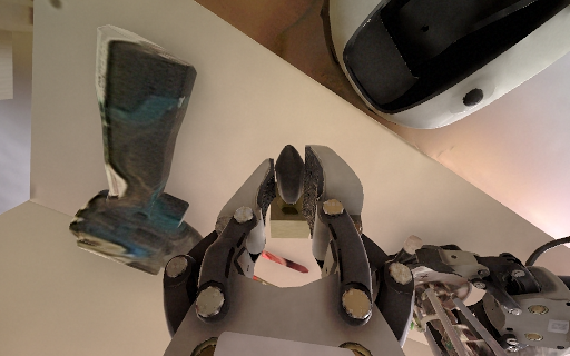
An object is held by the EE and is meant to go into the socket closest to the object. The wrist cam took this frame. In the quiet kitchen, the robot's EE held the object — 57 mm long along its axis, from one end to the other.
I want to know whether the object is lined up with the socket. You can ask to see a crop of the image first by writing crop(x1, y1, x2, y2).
crop(230, 140, 350, 260)
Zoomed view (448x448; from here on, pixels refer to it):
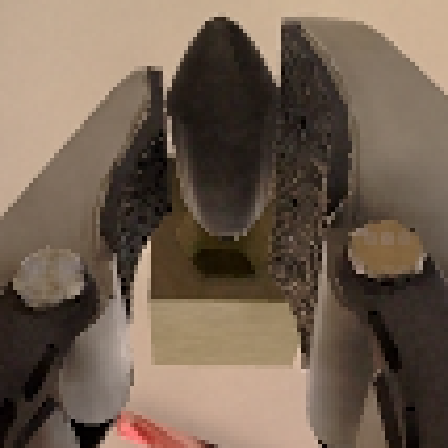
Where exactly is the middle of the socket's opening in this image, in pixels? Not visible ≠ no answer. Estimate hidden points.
(227, 233)
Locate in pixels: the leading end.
(227, 230)
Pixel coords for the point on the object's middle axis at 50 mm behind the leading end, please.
(221, 55)
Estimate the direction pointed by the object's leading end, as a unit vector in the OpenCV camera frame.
[0.04, 0.65, 0.76]
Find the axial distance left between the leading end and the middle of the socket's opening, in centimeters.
0.27 cm
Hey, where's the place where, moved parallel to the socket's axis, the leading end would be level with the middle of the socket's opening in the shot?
(227, 236)
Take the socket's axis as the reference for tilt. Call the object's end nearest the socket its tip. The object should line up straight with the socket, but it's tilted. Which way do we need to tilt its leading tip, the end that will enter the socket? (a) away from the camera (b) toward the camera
a
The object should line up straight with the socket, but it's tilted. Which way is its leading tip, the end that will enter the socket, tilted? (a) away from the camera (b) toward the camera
b
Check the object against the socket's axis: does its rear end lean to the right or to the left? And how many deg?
left, 6 deg
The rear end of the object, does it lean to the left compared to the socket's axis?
yes
